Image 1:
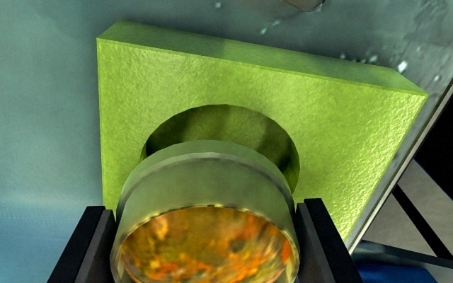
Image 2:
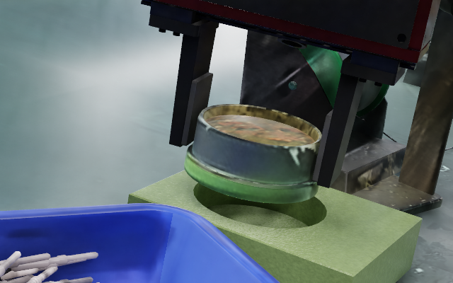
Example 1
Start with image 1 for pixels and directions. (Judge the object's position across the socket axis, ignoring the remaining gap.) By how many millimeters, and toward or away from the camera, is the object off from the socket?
7 mm away from the camera.
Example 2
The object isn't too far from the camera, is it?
Yes, it is.
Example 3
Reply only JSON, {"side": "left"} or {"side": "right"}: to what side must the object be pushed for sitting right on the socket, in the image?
{"side": "right"}
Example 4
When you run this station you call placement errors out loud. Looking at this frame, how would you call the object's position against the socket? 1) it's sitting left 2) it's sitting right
1
